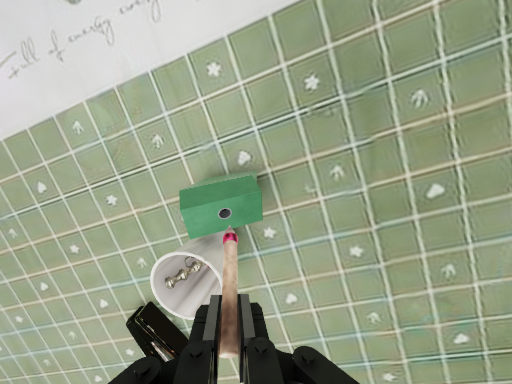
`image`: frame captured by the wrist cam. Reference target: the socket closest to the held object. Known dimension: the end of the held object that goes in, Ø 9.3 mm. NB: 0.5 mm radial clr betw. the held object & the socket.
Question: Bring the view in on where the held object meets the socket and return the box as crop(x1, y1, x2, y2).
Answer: crop(180, 180, 280, 280)
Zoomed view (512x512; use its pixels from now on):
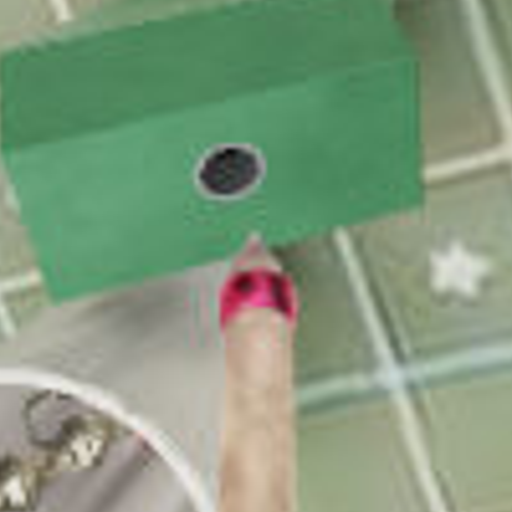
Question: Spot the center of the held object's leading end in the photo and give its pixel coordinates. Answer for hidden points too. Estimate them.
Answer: [254, 233]
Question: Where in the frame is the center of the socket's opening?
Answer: [229, 171]
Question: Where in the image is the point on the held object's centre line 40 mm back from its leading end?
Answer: [253, 452]
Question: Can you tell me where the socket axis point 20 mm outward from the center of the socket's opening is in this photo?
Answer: [253, 247]
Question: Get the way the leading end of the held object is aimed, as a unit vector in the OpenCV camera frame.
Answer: [-0.09, -0.66, 0.74]
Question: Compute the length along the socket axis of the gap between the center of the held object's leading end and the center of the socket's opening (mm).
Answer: 11.4 mm
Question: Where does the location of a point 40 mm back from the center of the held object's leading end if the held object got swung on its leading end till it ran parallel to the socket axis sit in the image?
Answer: [314, 419]
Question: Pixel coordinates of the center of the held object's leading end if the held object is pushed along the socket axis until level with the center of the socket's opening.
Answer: [241, 191]
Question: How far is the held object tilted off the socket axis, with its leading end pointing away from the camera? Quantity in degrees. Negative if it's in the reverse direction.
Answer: -6
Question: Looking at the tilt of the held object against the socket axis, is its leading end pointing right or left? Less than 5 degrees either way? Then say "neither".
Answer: Right
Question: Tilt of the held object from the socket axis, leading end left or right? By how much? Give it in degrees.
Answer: Right, 14 degrees
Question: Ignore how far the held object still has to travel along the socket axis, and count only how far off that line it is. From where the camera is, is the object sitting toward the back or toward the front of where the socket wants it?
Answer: back
